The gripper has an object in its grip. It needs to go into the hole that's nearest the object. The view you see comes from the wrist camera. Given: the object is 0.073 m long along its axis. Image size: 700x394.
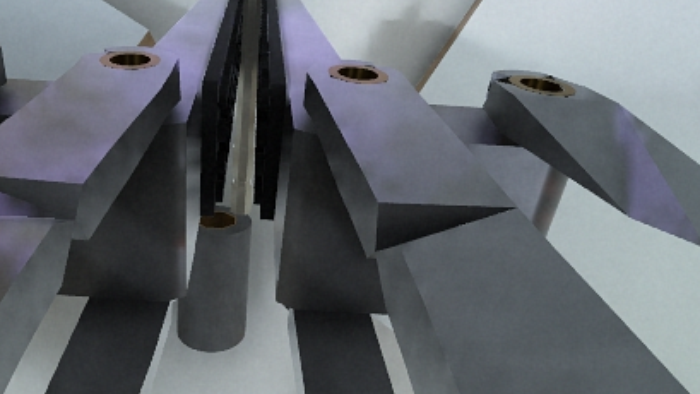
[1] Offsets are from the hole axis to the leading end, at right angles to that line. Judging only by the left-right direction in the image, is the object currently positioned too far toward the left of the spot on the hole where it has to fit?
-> No
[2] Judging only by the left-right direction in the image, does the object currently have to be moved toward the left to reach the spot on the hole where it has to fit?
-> Yes
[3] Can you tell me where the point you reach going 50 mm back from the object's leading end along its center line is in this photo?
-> [250, 38]
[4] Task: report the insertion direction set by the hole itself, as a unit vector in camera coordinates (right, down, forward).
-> [-0.05, 0.97, 0.26]
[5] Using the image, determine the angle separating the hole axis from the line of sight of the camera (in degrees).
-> 66 degrees
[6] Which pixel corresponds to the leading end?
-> [240, 210]
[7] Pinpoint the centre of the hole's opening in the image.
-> [215, 219]
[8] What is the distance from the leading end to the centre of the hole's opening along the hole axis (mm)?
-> 4.5 mm
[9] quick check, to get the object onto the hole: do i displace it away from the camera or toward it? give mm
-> away from the camera, 2.8 mm
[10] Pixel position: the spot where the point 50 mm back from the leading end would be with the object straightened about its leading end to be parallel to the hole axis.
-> [249, 37]
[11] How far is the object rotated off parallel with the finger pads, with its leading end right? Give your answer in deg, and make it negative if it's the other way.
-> 0
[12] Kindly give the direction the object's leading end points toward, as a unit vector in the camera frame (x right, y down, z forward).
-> [-0.06, 0.95, 0.32]
